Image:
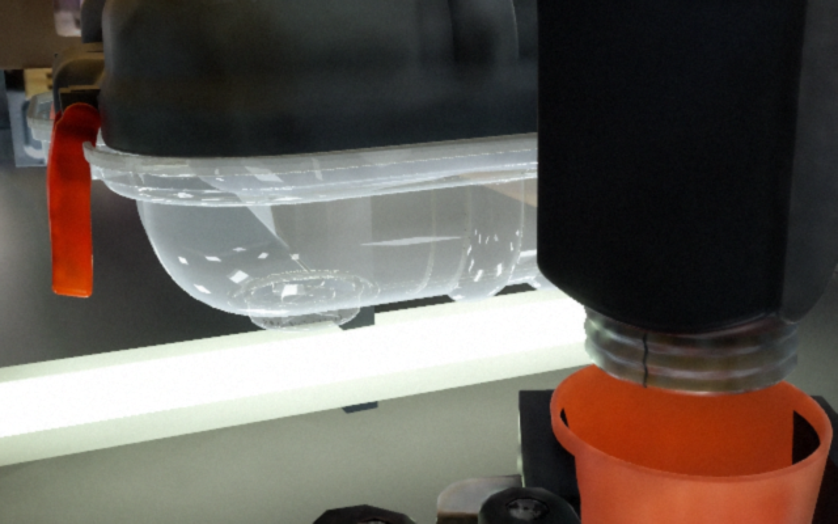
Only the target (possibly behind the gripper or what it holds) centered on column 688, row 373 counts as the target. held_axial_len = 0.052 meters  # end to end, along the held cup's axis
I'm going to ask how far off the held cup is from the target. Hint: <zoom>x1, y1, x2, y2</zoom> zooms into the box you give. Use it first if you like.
<zoom>358, 44, 838, 524</zoom>
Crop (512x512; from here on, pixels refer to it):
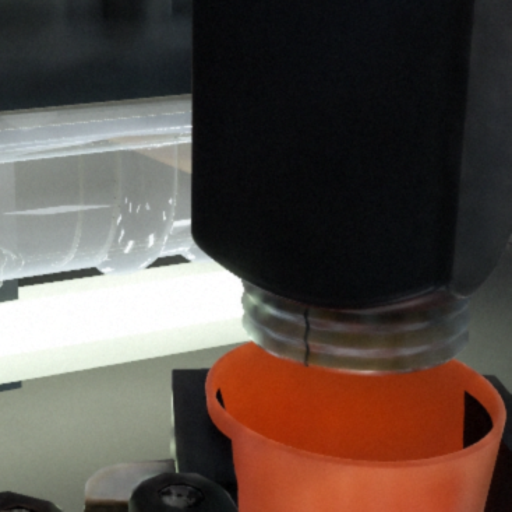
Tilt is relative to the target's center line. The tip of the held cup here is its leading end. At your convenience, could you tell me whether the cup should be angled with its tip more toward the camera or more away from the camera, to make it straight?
Away
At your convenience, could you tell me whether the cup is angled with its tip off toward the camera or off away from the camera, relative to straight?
Toward
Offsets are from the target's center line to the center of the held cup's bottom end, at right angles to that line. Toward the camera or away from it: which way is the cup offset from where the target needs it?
Toward
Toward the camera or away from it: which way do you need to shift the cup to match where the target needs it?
Away
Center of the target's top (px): (353, 350)
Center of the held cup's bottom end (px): (351, 386)
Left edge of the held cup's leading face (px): (205, 372)
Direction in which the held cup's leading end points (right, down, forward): [-0.03, -0.95, -0.30]
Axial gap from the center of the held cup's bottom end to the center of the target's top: 4.0 mm
